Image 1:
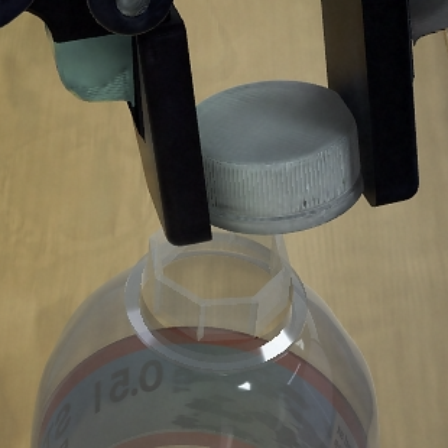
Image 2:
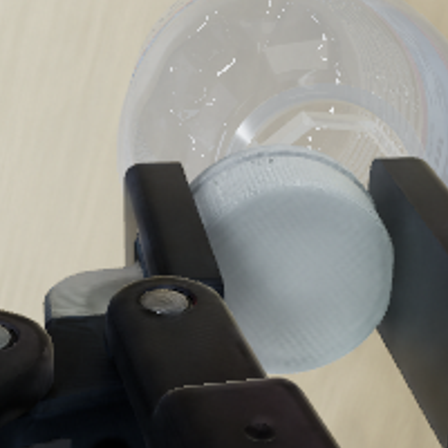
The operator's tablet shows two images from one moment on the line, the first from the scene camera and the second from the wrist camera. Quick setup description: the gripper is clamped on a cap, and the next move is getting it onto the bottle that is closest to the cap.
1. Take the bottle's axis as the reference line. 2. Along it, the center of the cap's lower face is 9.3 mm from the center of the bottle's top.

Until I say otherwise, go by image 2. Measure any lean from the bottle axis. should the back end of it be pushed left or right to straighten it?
left
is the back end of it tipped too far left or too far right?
right
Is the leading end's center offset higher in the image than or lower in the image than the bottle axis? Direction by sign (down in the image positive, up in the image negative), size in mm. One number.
5
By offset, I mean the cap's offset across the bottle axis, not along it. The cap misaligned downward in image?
Yes
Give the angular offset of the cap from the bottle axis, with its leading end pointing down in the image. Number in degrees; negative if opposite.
-13
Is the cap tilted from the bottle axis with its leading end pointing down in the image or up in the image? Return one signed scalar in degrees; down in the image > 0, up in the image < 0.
-13
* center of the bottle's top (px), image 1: (219, 253)
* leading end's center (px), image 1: (273, 185)
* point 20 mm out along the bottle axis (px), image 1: (227, 163)
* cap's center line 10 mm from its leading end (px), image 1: (268, 131)
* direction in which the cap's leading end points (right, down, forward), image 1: [0.17, 0.85, 0.49]
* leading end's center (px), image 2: (270, 242)
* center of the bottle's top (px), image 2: (333, 196)
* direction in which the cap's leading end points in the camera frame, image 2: [0.02, -0.37, 0.93]
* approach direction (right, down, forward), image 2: [0.14, -0.14, 0.98]
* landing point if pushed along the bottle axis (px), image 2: (264, 229)
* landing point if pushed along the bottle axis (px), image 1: (268, 225)
